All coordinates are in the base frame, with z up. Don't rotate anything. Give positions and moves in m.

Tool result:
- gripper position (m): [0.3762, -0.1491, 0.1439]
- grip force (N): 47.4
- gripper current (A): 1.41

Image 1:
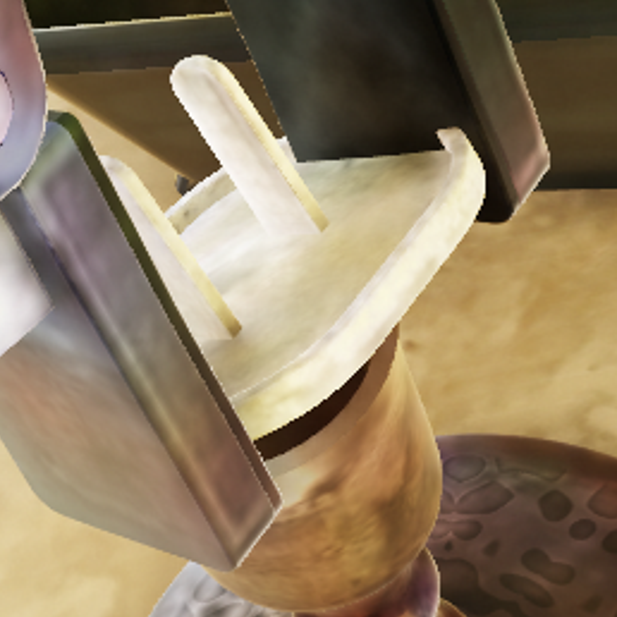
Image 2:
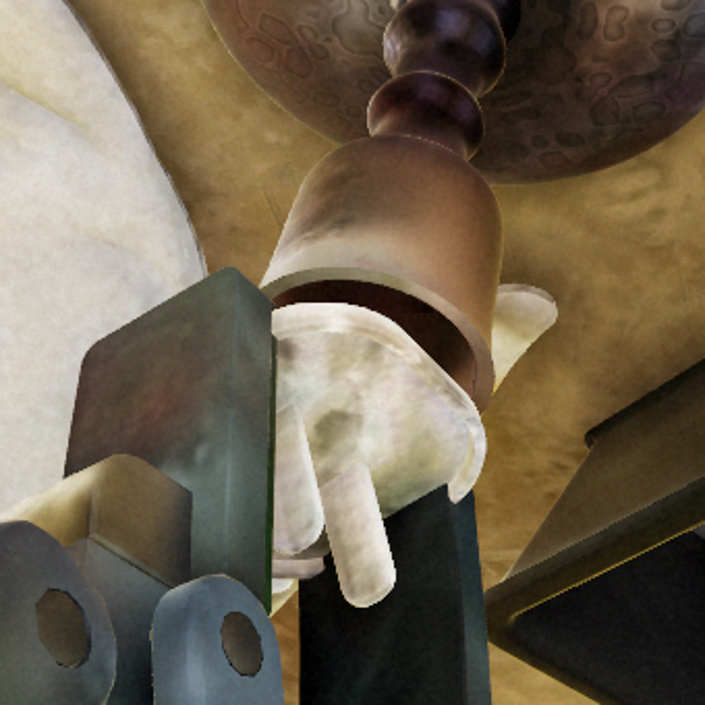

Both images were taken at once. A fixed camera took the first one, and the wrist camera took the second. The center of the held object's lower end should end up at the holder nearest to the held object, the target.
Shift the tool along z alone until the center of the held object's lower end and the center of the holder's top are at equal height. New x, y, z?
[0.3762, -0.1491, 0.1352]
